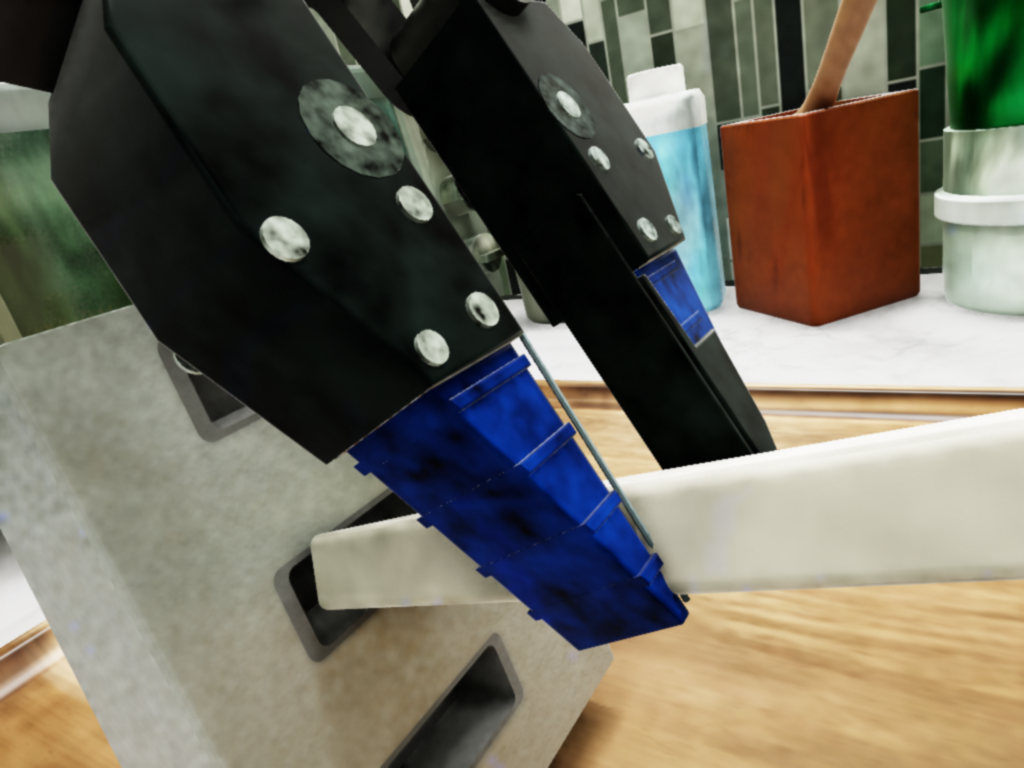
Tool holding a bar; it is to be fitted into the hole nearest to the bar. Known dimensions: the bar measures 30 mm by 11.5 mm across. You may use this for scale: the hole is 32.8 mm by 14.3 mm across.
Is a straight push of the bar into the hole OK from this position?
Not yet. Swing the bar's tail end 3 degrees down in the image and 3 degrees away from the camera, pivoting on its leading end. Roll it 22 degrees counterclockwise, as seen from its tail end. Then slide it straight in.

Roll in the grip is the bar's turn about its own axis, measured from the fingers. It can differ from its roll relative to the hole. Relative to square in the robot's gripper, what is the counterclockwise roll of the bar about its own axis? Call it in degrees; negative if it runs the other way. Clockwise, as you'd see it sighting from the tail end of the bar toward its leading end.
-21

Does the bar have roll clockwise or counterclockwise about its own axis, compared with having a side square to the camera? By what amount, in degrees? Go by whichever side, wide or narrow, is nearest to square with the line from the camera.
6 degrees counterclockwise

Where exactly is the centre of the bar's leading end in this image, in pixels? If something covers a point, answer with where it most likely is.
(386, 554)

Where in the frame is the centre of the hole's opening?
(375, 553)

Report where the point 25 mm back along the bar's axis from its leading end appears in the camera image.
(492, 541)

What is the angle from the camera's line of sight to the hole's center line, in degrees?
40

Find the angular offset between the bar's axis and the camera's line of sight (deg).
38

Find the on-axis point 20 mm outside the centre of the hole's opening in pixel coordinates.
(460, 550)

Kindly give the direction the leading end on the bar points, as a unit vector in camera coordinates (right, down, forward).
[-0.74, 0.23, 0.63]

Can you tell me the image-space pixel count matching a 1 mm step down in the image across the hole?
5.9

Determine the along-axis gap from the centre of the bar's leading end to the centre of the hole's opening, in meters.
0.0028

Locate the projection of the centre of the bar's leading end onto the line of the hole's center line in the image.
(386, 553)

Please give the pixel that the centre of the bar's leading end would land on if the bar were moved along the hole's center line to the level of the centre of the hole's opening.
(375, 554)

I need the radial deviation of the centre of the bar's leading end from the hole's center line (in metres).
0.0003
